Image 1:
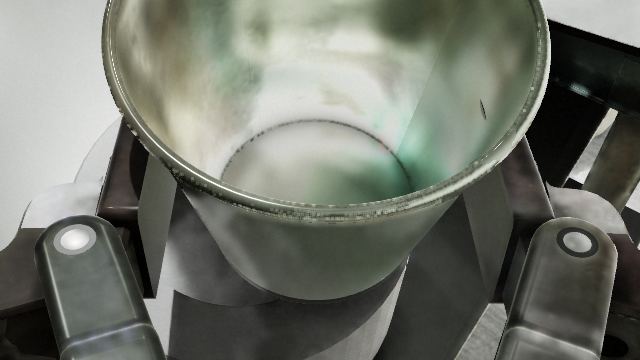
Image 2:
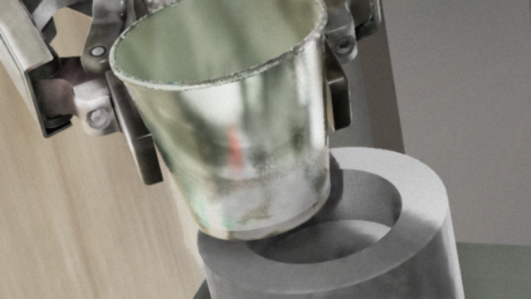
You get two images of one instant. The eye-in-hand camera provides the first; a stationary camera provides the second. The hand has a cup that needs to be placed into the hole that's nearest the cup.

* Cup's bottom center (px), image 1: [315, 209]
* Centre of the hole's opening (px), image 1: [242, 200]
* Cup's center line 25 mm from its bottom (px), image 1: [318, 151]
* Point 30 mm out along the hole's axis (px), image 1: [233, 126]
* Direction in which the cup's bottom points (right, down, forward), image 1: [-0.03, 0.50, 0.86]
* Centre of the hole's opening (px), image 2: [320, 214]
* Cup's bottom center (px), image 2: [261, 203]
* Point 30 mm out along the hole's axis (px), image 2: [303, 137]
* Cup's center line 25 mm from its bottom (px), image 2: [245, 138]
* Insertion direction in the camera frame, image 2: [0.20, 0.84, 0.50]
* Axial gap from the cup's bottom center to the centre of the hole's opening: 7.0 mm
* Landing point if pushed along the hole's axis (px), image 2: [266, 220]
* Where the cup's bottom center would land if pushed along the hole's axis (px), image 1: [314, 224]
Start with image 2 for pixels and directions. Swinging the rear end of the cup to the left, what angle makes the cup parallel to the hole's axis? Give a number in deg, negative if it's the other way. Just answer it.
-1
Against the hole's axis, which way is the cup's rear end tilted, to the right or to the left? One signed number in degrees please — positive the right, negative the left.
-1
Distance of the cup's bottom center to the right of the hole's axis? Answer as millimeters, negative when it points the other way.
-18.1
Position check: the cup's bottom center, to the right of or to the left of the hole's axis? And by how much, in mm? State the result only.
18.1 mm left
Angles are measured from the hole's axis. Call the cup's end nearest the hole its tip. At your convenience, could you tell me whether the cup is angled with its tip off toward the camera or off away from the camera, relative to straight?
Toward
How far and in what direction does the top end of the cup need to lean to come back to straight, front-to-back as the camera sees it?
2° toward the camera
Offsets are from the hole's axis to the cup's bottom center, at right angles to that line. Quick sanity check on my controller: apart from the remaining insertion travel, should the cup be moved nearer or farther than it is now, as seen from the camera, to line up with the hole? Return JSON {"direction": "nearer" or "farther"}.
{"direction": "nearer"}
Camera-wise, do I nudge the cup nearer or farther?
nearer
